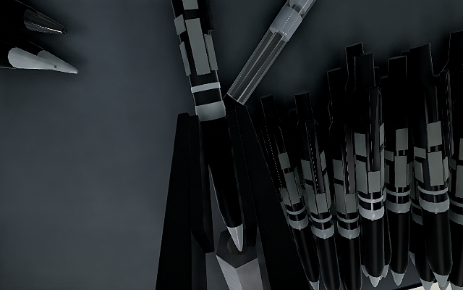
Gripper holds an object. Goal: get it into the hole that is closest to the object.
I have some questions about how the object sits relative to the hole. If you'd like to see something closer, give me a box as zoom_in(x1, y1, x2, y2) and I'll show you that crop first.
zoom_in(170, 140, 320, 290)
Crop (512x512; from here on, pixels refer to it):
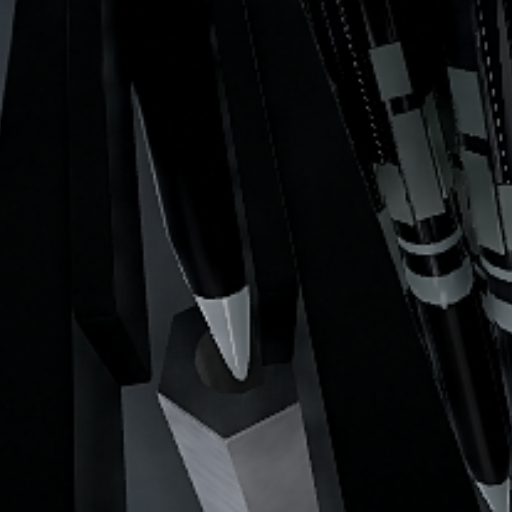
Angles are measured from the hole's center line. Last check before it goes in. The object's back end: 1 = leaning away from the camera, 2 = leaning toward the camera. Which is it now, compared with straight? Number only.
1
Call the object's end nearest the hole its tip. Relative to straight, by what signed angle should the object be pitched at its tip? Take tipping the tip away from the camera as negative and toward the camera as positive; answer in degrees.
-20°
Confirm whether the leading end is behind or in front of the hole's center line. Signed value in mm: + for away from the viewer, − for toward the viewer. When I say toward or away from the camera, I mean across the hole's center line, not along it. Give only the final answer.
-4.6
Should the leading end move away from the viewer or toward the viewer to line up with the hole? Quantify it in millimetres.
Away, 4.6 mm
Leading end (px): (241, 376)
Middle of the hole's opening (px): (235, 354)
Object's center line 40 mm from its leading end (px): (182, 101)
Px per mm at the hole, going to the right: 7.1
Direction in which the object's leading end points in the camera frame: [0.19, 0.95, 0.23]
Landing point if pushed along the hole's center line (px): (243, 383)
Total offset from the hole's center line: 4.6 mm
